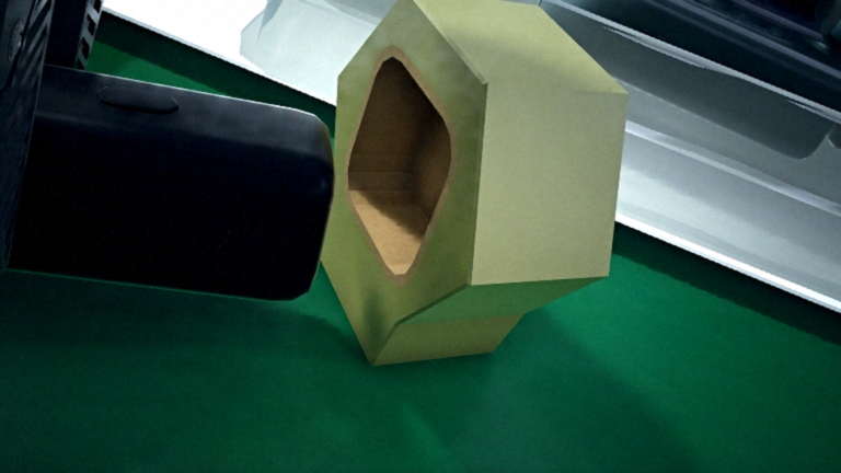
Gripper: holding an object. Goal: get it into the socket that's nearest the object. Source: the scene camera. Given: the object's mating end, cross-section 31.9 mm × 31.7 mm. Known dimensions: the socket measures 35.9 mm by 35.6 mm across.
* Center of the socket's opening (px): (393, 166)
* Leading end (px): (322, 209)
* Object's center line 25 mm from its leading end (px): (192, 189)
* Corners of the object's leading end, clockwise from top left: (332, 116), (342, 178), (312, 308), (307, 234)
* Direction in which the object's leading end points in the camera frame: [0.96, 0.14, 0.25]
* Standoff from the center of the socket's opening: 13.5 mm
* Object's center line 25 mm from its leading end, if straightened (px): (196, 210)
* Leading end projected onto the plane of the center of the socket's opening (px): (383, 208)
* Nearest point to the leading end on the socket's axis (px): (331, 164)
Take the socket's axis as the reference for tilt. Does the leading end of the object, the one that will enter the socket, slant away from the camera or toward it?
toward
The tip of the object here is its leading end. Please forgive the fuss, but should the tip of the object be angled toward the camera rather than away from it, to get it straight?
No
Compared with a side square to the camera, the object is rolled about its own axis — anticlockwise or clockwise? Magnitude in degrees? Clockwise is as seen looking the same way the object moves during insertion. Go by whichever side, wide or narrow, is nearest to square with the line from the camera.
28° clockwise
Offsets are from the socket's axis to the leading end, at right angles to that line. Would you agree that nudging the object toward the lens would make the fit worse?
No
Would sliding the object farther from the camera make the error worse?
Yes
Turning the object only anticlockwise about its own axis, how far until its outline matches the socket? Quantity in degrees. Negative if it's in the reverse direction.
-9
